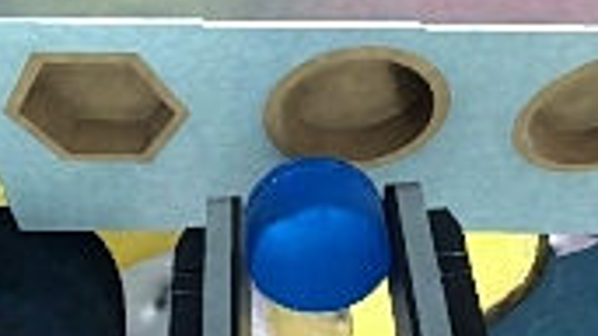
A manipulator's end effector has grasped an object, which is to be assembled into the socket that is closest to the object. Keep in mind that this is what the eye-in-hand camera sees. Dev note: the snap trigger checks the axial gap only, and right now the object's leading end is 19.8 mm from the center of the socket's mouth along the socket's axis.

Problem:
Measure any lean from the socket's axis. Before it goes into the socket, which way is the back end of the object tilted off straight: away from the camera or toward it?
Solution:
The back end is tilted 19° toward the camera.
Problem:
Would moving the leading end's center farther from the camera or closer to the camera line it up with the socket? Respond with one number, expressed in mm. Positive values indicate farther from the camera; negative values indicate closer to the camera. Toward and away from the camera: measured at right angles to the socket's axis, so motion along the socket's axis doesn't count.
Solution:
-7
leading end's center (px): [313, 213]
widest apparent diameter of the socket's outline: 157 px
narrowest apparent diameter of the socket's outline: 102 px
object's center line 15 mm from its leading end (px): [317, 259]
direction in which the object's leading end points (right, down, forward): [0.02, -0.65, 0.76]
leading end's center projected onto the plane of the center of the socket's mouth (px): [308, 141]
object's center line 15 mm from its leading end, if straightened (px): [317, 274]
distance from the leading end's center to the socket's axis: 13 mm
